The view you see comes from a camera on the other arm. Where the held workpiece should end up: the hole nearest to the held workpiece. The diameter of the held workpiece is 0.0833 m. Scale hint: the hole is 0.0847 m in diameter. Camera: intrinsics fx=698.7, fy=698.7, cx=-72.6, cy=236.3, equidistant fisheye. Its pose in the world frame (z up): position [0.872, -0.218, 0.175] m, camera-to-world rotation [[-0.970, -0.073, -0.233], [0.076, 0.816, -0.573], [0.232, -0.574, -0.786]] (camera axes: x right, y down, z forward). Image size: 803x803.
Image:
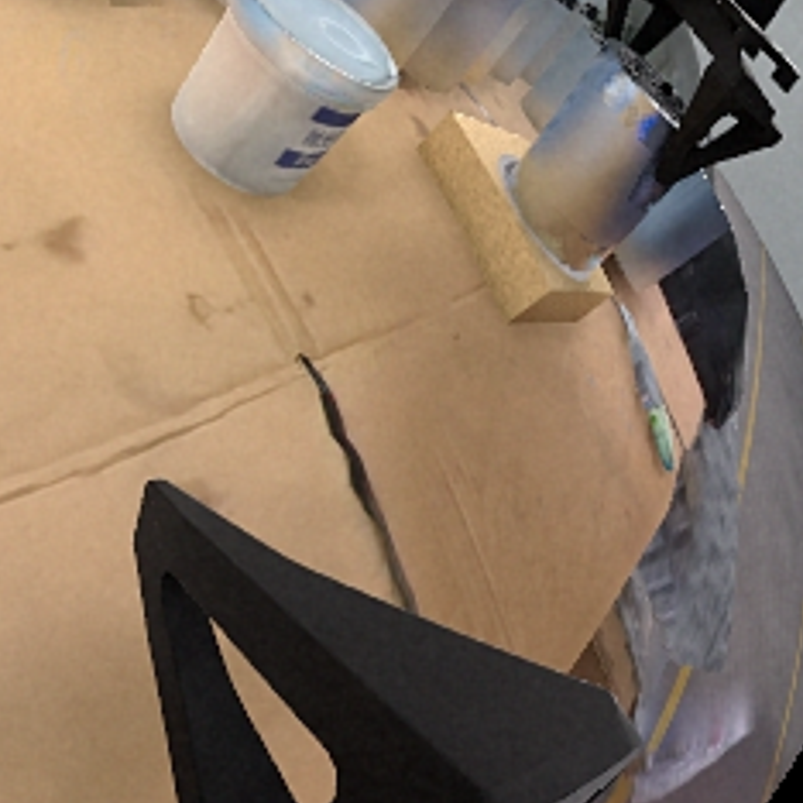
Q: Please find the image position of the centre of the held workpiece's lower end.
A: (555,217)

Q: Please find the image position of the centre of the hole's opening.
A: (546,214)

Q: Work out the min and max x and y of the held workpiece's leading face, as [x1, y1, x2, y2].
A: [508, 166, 598, 272]

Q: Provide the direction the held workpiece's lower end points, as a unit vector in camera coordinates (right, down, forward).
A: [-0.09, 0.62, 0.78]

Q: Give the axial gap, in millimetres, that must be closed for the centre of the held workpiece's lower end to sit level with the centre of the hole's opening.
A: 7.2 mm

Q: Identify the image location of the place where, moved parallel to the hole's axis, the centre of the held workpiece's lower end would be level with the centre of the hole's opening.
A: (547,224)

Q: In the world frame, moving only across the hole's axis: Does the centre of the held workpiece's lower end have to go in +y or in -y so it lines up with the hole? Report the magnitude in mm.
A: Unclear from this view: probably between 10.0 mm -y and 0.0 mm. A closer look or another angle would help.

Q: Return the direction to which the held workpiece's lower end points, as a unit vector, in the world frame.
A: [-0.14, 0.05, -0.99]

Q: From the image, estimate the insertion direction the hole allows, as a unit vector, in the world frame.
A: [0.00, 0.00, -1.00]

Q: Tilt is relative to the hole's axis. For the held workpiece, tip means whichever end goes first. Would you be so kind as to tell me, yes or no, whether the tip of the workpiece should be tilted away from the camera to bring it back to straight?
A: No

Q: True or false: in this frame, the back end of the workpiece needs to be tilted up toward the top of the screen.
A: False

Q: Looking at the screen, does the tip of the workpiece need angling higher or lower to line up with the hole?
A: Higher

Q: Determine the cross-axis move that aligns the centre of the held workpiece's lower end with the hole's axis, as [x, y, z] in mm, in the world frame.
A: [-7.9, -8.1, 0.0]
